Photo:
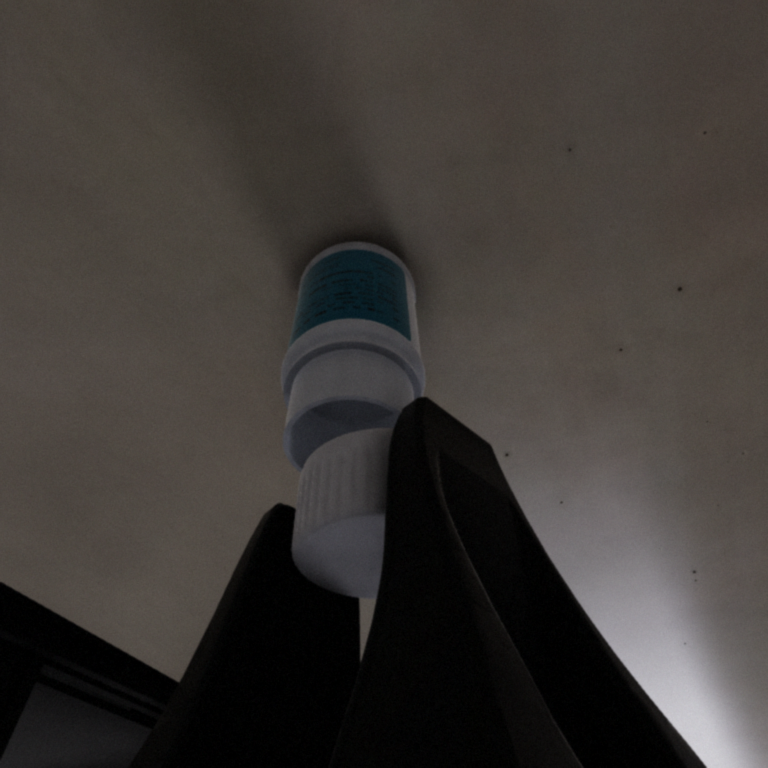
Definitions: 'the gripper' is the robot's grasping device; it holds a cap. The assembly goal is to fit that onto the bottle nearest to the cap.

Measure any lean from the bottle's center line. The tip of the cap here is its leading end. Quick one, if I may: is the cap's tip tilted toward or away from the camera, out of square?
Toward

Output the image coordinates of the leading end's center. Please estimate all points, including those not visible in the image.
(384, 482)

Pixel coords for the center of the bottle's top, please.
(350, 446)

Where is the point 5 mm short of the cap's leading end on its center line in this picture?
(384, 502)

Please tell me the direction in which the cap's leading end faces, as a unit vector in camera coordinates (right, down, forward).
[-0.01, -0.70, 0.72]

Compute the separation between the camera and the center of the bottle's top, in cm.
12.0 cm

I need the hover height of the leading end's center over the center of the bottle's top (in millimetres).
11 mm

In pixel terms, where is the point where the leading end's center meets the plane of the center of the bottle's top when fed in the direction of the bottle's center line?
(383, 445)

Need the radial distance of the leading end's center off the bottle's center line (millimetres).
8 mm
